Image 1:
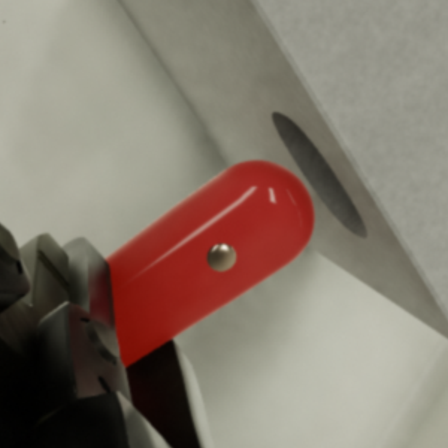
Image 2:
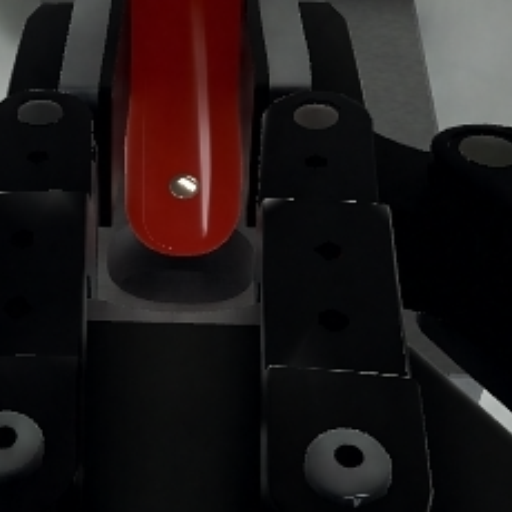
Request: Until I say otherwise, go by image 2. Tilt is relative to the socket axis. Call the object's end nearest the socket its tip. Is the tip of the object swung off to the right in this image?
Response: Yes.

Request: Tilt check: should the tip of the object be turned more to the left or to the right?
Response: left

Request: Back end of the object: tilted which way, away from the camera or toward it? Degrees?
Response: Away from the camera, 9.8°
